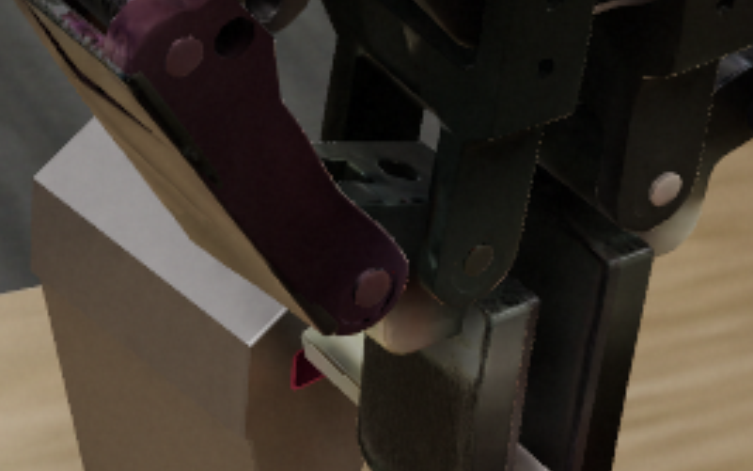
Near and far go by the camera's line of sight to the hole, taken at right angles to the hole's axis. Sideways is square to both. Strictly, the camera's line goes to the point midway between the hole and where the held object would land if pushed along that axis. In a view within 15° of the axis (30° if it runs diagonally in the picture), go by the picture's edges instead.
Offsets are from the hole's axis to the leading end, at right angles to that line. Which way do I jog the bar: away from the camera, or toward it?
away

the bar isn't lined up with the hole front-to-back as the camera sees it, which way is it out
forward, toward the camera

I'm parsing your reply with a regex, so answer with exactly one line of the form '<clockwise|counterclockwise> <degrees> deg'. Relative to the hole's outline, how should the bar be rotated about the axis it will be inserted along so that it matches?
clockwise 16 deg

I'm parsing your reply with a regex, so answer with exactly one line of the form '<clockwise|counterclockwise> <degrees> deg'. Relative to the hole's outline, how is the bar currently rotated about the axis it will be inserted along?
counterclockwise 16 deg

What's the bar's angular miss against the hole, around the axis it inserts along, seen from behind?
16 degrees counterclockwise

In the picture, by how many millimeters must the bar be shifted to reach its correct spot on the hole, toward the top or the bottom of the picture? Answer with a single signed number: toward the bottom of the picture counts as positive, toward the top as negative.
+3.4 mm

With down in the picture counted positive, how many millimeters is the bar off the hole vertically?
-3.4 mm

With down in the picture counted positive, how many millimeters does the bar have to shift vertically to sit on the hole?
3.4 mm
